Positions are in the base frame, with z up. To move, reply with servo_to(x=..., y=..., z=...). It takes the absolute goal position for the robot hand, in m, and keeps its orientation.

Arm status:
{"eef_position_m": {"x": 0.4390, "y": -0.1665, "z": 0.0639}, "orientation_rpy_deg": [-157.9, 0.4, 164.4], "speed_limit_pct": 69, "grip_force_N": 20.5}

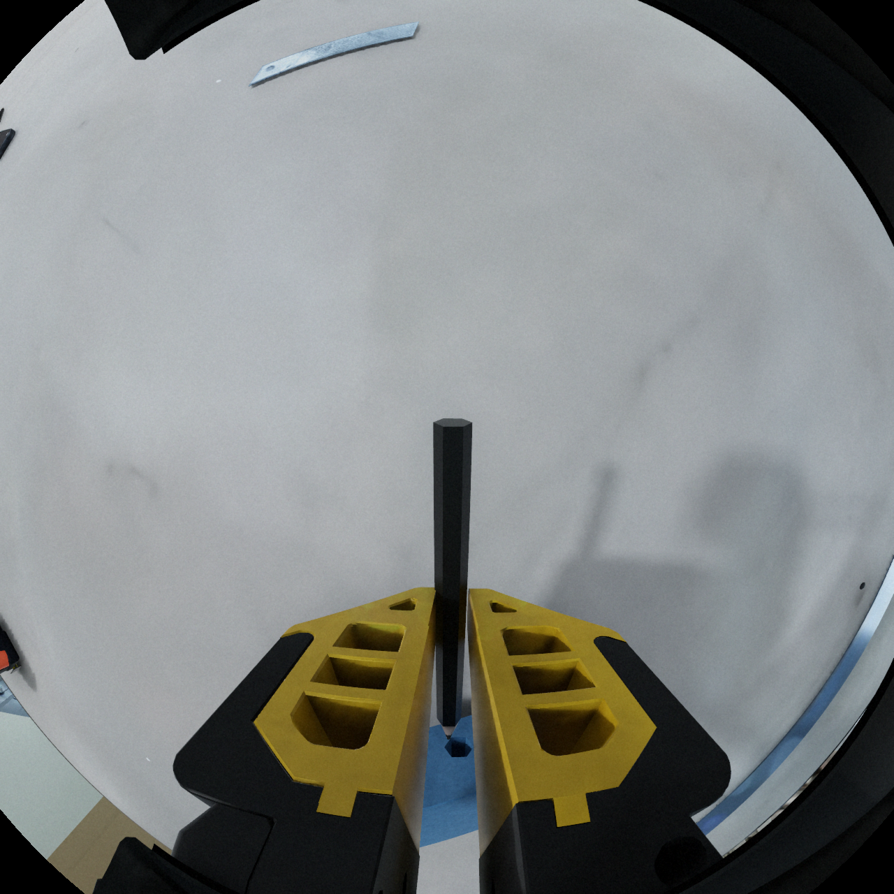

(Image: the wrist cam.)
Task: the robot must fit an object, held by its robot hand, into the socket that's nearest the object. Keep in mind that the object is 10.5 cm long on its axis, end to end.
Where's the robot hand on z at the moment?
0.0639
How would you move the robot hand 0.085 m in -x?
servo_to(x=0.3540, y=-0.1665, z=0.0639)
